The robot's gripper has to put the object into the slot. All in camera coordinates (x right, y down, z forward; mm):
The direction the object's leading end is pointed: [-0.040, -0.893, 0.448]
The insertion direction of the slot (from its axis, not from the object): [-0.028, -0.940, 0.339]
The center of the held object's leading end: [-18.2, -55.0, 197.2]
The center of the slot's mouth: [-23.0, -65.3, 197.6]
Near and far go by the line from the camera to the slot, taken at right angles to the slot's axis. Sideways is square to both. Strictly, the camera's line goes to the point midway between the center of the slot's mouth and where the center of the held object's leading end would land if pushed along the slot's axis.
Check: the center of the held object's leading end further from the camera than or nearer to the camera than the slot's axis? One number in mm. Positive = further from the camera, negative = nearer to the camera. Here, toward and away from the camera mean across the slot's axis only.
3
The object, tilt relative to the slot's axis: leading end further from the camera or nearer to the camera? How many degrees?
further, 7°
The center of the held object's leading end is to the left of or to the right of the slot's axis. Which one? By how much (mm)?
right, 5 mm
